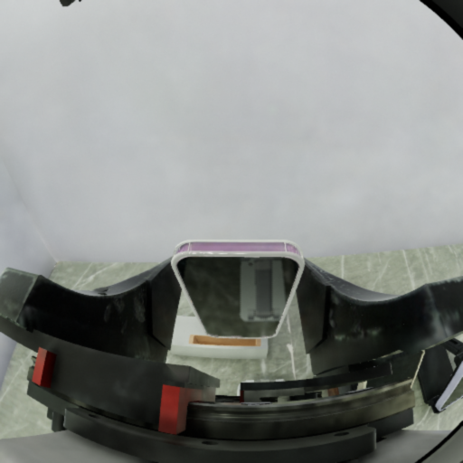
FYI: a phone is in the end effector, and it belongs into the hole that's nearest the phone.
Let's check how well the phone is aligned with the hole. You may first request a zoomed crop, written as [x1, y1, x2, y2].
[160, 190, 360, 390]
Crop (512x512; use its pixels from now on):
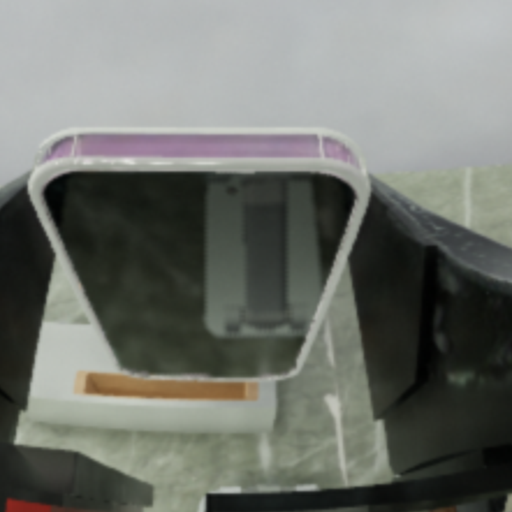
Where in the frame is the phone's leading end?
(207, 370)
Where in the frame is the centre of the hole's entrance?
(164, 387)
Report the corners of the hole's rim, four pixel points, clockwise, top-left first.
(87, 372), (246, 377), (246, 399), (83, 393)
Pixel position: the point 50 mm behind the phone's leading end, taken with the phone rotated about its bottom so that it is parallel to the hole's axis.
(201, 316)
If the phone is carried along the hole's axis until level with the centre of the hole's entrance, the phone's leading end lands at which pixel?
(209, 393)
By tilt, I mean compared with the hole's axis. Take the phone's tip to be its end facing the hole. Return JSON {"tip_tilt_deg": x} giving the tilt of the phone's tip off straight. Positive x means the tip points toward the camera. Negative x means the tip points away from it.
{"tip_tilt_deg": -6}
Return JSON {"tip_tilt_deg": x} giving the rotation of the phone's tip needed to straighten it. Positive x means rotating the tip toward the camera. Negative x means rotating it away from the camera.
{"tip_tilt_deg": 6}
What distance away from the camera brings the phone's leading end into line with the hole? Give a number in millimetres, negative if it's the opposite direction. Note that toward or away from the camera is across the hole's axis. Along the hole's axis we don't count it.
7
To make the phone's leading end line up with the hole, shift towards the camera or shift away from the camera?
Away
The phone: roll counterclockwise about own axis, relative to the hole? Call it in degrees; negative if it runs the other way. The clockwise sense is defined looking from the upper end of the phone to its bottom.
0
